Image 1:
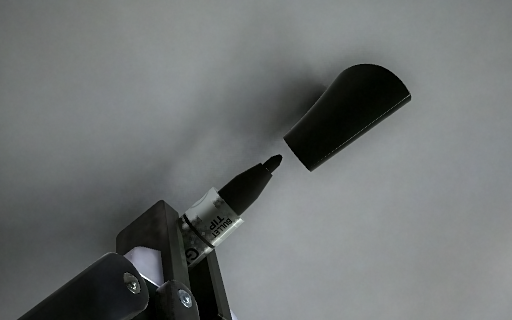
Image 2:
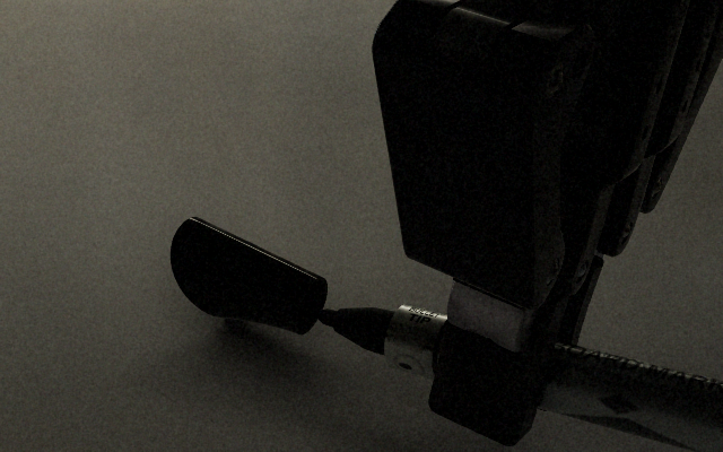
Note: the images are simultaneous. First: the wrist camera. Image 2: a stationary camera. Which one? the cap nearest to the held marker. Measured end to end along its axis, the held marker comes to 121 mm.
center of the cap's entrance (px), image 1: [297, 154]
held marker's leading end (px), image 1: [281, 155]
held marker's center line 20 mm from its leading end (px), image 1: [237, 195]
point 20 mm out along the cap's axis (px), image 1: [252, 190]
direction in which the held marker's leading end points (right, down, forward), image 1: [0.74, -0.67, 0.03]
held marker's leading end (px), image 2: [316, 314]
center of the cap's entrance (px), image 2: [311, 306]
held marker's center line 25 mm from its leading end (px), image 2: [405, 337]
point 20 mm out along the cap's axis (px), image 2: [381, 336]
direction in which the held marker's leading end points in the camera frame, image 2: [-0.85, -0.18, 0.49]
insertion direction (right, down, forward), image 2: [-0.86, -0.34, 0.37]
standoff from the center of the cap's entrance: 0.0039 m
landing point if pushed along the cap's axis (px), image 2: [302, 308]
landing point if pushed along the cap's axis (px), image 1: [290, 147]

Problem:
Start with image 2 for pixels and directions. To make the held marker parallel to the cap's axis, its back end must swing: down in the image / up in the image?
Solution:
down

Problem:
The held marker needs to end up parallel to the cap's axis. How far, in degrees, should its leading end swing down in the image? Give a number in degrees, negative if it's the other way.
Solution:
-7.7

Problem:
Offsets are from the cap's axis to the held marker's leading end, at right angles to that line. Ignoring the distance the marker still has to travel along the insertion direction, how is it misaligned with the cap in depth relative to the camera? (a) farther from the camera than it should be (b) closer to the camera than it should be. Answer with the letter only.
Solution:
b

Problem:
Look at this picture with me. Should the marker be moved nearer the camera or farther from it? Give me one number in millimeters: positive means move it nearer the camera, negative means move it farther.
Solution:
-4.6 mm

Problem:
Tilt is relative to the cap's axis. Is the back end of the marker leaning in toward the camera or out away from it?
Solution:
toward

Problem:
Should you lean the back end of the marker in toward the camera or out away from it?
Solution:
away

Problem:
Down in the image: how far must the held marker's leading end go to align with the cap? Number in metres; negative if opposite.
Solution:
-0.0013

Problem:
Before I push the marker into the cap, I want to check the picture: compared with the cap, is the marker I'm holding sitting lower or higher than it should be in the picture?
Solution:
lower

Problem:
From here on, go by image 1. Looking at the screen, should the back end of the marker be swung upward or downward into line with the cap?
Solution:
upward
